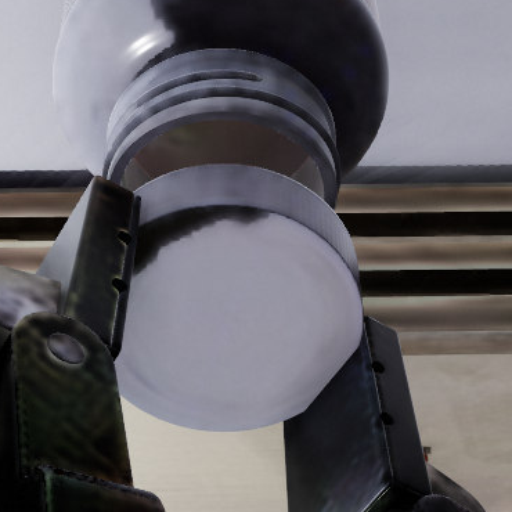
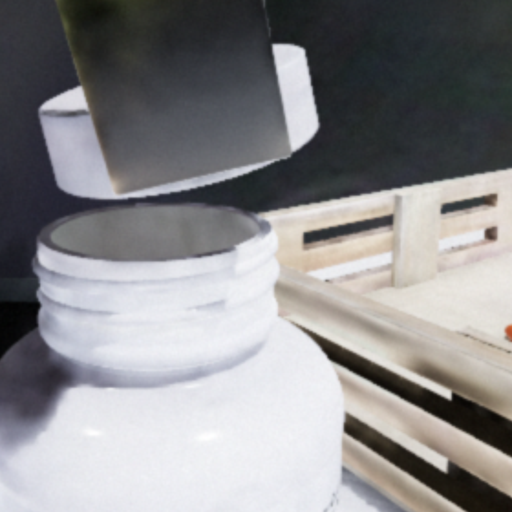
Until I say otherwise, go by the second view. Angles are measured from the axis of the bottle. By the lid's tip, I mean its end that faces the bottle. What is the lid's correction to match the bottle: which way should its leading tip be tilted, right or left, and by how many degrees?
Left, 11 degrees
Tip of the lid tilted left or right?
Right
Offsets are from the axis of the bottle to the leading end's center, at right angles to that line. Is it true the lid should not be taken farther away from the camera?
Yes
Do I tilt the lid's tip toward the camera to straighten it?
Yes.
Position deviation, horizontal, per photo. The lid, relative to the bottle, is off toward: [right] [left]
Right
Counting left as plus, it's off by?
-4.9 mm
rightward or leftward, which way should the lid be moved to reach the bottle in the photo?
leftward
